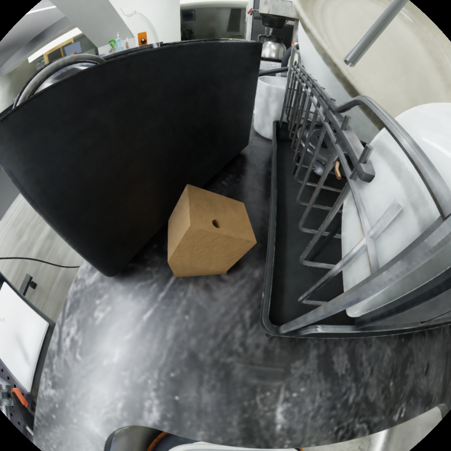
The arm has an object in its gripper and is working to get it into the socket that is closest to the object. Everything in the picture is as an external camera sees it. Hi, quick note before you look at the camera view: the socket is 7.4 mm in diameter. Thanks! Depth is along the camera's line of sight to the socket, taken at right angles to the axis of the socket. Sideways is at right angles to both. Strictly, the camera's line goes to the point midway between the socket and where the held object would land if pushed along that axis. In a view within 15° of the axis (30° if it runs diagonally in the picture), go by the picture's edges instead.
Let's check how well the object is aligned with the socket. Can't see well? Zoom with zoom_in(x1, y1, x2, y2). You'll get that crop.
zoom_in(150, 50, 410, 310)
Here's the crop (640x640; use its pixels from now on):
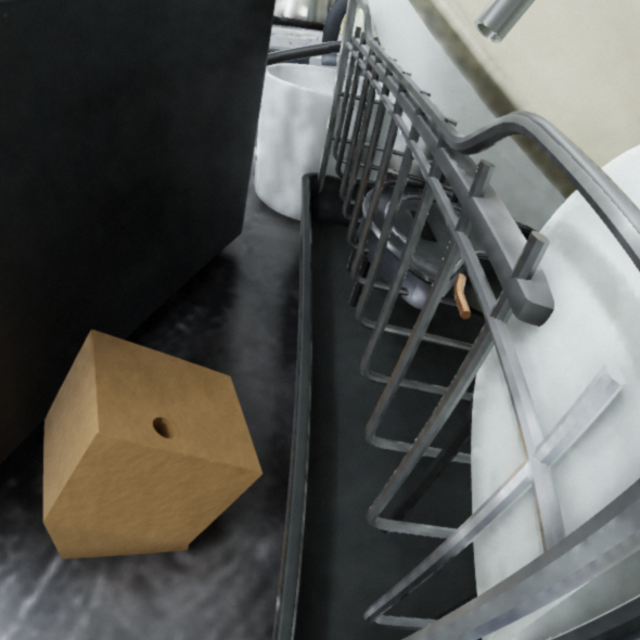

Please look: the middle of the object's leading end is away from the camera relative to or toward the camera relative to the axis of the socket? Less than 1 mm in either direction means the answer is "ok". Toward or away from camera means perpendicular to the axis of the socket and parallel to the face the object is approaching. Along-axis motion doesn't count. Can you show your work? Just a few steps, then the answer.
Leading end at (487, 31), socket at (164, 427)
Gap along the axis ≈ 123.2 mm
Pushed straight in, it lands at (173, 428)
Its miss has a component of 4.1 px away from the camera
Scale that way ≈ 2.25 px/mm
Offset = 4.1 / 2.25 = 1.8 mm
Answer: away

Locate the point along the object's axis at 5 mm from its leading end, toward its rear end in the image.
(499, 16)

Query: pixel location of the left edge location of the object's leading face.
(474, 21)

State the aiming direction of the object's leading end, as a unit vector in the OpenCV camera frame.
[-0.53, 0.64, 0.56]
